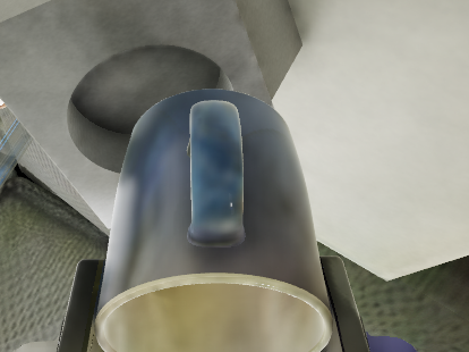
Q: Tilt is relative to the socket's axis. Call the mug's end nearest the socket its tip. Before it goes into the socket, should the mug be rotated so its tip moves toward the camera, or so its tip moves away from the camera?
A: It should be rotated so its tip moves away from the camera.

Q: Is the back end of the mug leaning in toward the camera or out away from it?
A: away

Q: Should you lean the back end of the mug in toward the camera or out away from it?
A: toward

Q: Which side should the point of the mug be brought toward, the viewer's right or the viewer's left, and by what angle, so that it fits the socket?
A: The viewer's left, 12°

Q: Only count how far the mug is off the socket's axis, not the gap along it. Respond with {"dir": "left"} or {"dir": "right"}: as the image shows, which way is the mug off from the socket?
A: {"dir": "right"}

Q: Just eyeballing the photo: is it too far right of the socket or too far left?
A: It's too far right.
